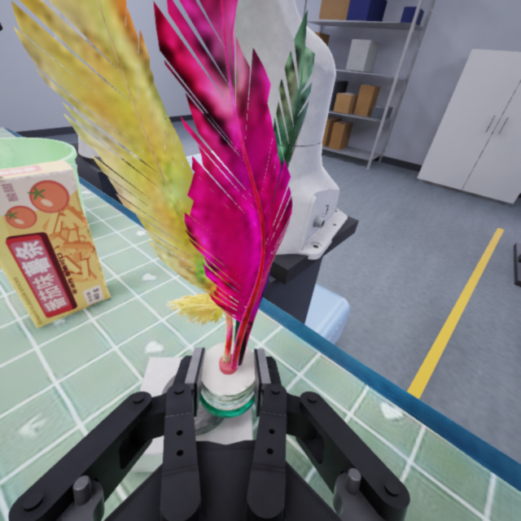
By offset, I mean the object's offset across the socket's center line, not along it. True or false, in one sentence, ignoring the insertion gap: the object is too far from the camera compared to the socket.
False, it is not too far from the camera.
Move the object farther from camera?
Yes
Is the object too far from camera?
No
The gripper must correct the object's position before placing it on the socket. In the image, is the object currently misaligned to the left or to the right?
To the right
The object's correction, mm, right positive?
-22.6 mm
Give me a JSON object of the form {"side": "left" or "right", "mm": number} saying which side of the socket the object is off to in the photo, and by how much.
{"side": "right", "mm": 22.6}
